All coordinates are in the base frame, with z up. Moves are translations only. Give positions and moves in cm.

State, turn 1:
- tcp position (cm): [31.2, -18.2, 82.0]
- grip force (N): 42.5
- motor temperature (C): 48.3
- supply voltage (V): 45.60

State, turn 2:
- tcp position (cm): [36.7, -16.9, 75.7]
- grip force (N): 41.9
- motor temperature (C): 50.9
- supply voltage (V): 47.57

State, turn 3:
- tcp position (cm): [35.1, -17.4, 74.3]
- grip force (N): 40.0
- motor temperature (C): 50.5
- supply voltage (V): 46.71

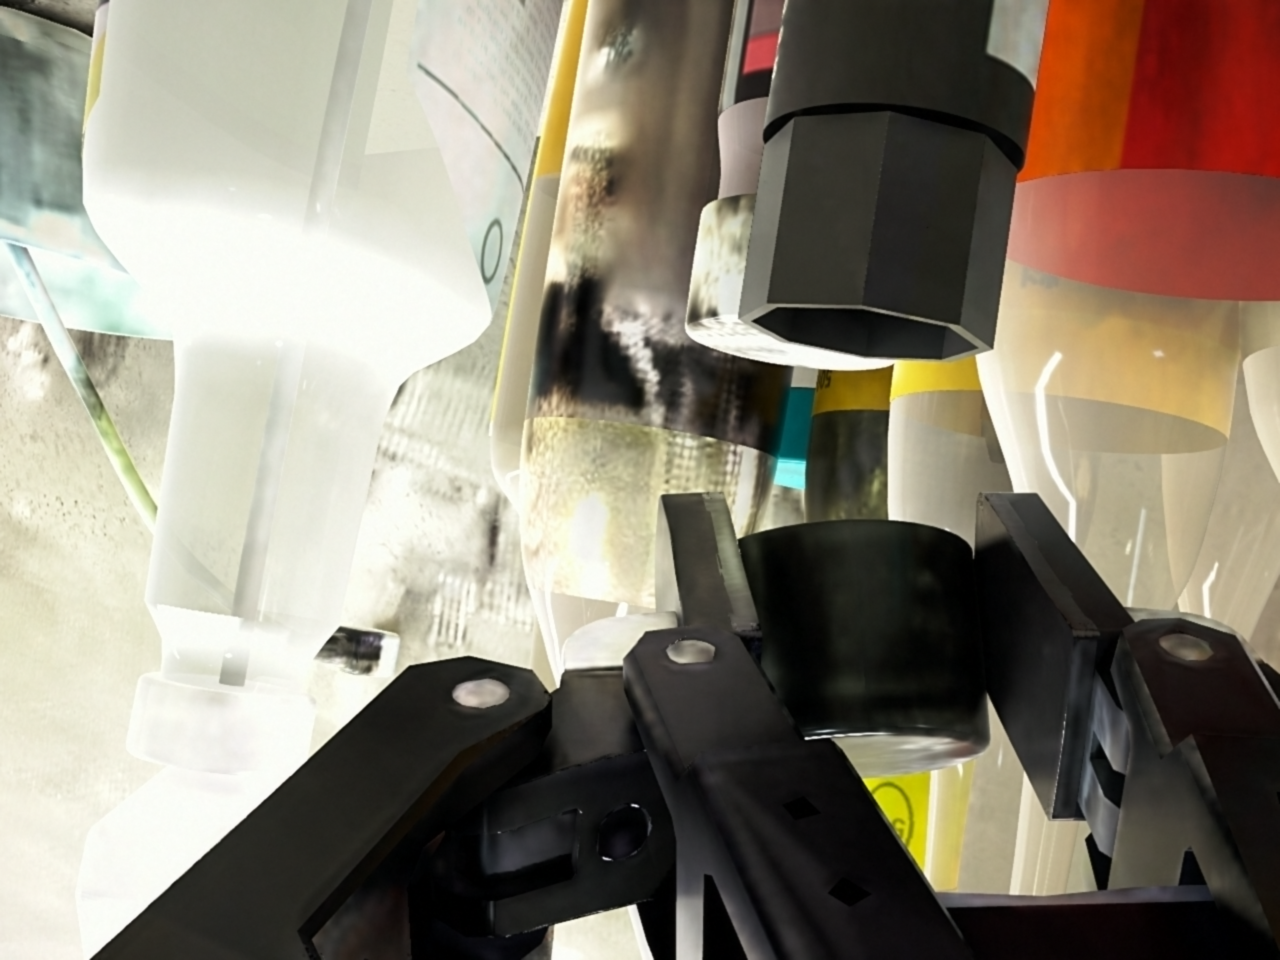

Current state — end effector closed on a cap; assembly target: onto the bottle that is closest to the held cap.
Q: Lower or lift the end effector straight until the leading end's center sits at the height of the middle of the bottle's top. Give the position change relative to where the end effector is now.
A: [0.0, 0.0, -2.5]
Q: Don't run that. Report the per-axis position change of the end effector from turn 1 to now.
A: [3.9, 0.8, -7.7]
